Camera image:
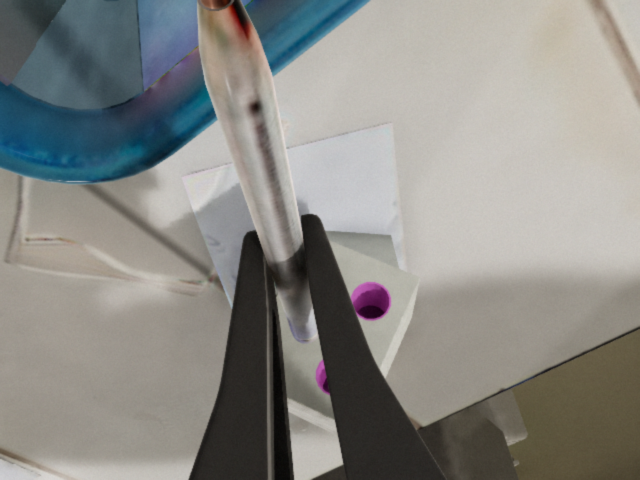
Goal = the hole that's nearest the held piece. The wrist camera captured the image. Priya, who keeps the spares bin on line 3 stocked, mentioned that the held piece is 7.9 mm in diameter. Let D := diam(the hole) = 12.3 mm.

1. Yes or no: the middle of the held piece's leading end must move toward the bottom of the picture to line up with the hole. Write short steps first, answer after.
Leading end at (305, 329), hole at (336, 374)
Gap along the axis ≈ 36.8 mm
Pushed straight in, it lands at (316, 359)
Its miss has a component of 15.5 px toward the top of the picture
Scale that way ≈ 3.09 px/mm
Offset = 15.5 / 3.09 = 5.0 mm
Answer: Yes
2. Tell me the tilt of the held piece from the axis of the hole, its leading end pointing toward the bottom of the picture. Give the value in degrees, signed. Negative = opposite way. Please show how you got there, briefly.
Leading end at (305, 329)
50 mm back along its center line: (287, 259)
If it were straight, that would be at (282, 263)
The difference has a component of 3.6 px toward the top of the picture
At about 4.67 px/mm, that's 3.6 / 4.67 = 0.8 mm
Its back end leans asin(0.8 / 50) = 1° that way, so its leading end points toward the bottom of the picture
Answer: 1
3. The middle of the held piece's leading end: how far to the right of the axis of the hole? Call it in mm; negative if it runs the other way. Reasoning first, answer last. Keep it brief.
Leading end at (305, 329), hole at (336, 374)
Gap along the axis ≈ 36.8 mm
Pushed straight in, it lands at (316, 359)
Its miss has a component of 20.3 px to the left
Scale that way ≈ 3.09 px/mm
Offset = 20.3 / 3.09 = 6.6 mm
Answer: -6.6
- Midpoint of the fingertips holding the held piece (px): (283, 231)
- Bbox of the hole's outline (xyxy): [317, 355, 355, 394]
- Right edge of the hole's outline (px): (356, 374)
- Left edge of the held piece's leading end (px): (291, 330)
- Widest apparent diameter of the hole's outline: 39 px
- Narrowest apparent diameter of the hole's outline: 38 px
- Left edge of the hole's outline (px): (317, 375)
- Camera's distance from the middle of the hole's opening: 20.8 cm
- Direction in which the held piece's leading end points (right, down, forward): [0.06, 0.41, 0.91]
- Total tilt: 1 degree
